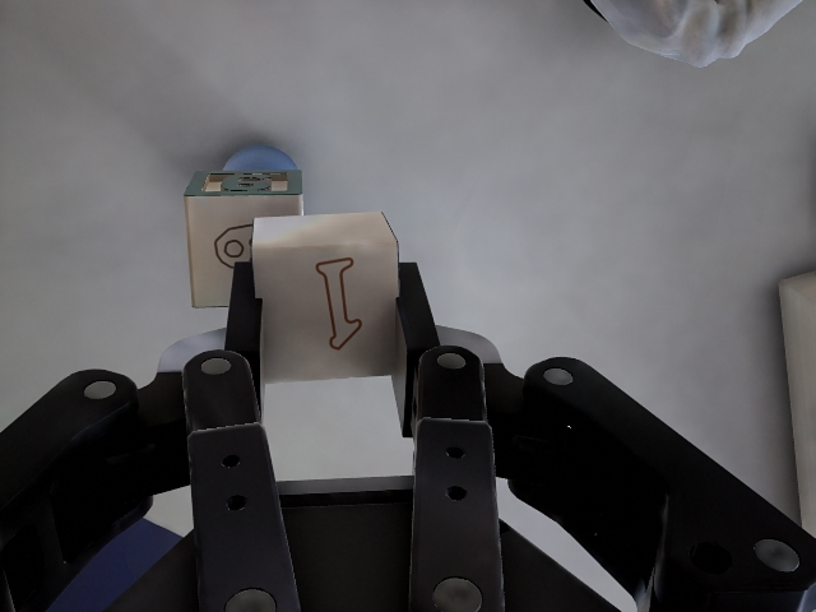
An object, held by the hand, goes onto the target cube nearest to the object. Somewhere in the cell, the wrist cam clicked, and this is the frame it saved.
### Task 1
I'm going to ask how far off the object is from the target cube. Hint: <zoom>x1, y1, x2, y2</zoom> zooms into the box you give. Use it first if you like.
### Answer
<zoom>40, 40, 430, 430</zoom>
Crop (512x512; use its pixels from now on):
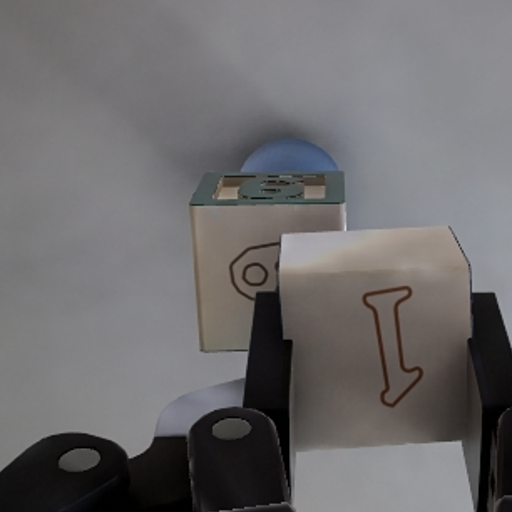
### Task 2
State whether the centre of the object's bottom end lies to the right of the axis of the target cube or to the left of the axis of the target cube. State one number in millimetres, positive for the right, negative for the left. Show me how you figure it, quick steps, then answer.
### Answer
Leading end at (370, 308), target cube at (270, 279)
Gap along the axis ≈ 16.1 mm
Pushed straight on, it lands at (368, 283)
Its miss has a component of 97.8 px to the right
Scale that way ≈ 5.13 px/mm
Offset = 97.8 / 5.13 = 19.1 mm
Final answer: +19.1
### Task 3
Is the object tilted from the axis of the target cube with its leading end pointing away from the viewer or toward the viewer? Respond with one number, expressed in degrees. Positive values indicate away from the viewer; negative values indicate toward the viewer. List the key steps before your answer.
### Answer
If it were straight, the object would be seen about 18° from end-on
It's seen about 17° from end-on
Its back end leans 18 - 17 = 1° toward the viewer, so its leading end points away from the viewer
Final answer: +1
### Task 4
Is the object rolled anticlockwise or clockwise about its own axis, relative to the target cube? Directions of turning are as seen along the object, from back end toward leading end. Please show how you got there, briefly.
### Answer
Across its leading end, its midline runs from (287, 312) to (452, 303)
Matched to the target cube, that would run from (287, 310) to (452, 306)
So it's rolled about 2° anticlockwise
Final answer: Anticlockwise
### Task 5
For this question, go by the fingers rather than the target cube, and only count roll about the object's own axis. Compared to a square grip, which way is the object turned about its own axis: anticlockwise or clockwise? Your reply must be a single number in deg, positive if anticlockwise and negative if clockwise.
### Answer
+3
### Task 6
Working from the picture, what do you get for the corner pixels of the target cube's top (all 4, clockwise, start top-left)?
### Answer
(187, 203), (345, 201), (349, 350), (198, 353)
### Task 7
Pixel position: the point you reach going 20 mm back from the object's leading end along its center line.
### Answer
(374, 342)
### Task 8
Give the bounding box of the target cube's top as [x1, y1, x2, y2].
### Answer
[187, 201, 349, 353]
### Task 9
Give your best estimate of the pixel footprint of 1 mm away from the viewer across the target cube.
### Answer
4.9
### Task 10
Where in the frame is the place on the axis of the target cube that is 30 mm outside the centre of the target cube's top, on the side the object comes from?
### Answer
(260, 327)
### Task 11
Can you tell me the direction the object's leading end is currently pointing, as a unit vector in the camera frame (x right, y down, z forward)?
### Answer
[-0.13, -0.32, 0.94]
